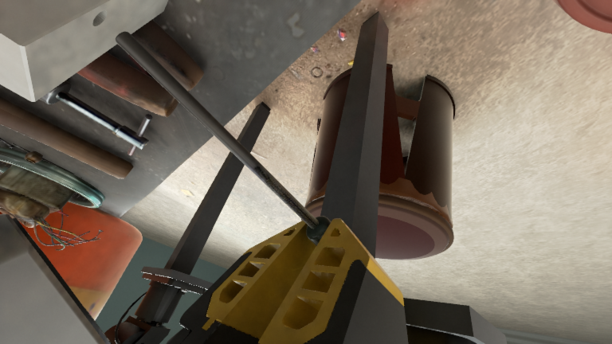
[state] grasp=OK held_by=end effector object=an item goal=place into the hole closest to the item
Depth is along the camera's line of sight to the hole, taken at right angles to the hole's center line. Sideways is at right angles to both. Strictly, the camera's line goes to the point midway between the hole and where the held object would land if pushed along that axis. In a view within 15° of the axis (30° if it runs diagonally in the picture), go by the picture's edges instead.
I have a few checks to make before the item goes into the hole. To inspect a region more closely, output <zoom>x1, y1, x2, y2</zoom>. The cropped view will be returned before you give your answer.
<zoom>20, 0, 210, 190</zoom>
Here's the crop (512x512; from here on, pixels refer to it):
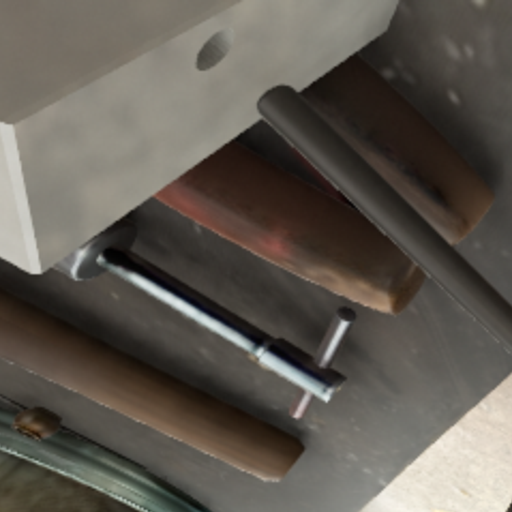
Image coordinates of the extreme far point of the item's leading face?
[279, 102]
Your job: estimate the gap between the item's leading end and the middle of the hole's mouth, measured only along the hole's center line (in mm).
7.2 mm
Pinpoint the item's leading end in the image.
[271, 96]
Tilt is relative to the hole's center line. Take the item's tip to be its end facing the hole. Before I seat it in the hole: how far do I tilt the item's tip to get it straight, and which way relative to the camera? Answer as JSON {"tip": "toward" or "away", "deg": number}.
{"tip": "toward", "deg": 6}
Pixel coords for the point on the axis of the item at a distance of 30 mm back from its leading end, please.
[473, 299]
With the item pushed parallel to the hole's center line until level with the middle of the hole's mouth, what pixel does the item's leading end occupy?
[202, 40]
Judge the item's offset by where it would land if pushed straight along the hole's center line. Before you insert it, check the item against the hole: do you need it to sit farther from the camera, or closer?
Farther
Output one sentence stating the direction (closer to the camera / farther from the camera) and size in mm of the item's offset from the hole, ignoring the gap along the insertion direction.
The item is 4.0 mm closer to the camera.
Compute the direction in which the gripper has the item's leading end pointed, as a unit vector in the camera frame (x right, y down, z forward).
[-0.59, -0.69, -0.42]
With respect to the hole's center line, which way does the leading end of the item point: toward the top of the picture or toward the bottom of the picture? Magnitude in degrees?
Up, 8°
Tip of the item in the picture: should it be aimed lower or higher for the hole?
lower
